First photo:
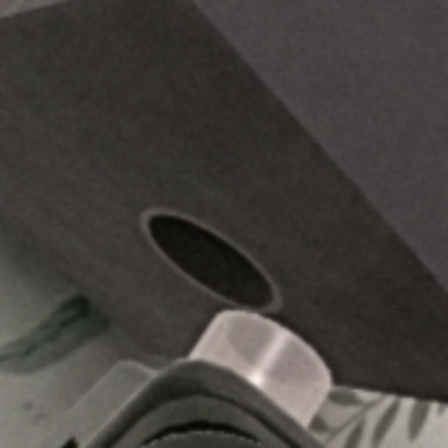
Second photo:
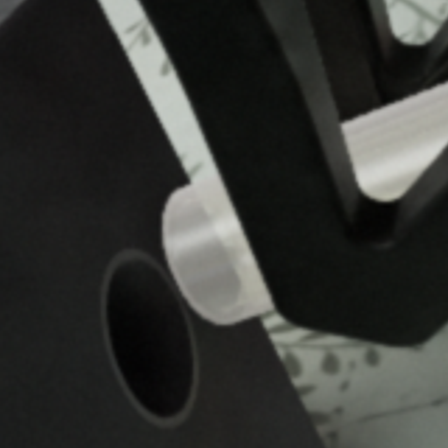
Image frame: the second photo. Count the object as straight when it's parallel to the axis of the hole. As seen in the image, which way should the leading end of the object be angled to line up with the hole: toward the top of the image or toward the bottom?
top
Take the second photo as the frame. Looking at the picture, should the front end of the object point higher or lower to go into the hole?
higher
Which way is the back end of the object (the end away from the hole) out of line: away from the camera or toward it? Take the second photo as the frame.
Toward it
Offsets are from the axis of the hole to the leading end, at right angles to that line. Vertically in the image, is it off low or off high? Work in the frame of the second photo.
High
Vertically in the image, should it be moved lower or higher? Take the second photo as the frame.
Lower
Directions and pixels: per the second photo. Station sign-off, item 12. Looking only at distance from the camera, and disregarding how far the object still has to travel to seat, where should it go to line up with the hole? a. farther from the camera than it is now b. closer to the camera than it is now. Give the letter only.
b
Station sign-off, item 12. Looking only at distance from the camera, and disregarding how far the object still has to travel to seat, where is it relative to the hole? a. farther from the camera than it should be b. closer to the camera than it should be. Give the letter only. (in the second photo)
a
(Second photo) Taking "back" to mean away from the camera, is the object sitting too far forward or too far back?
too far back
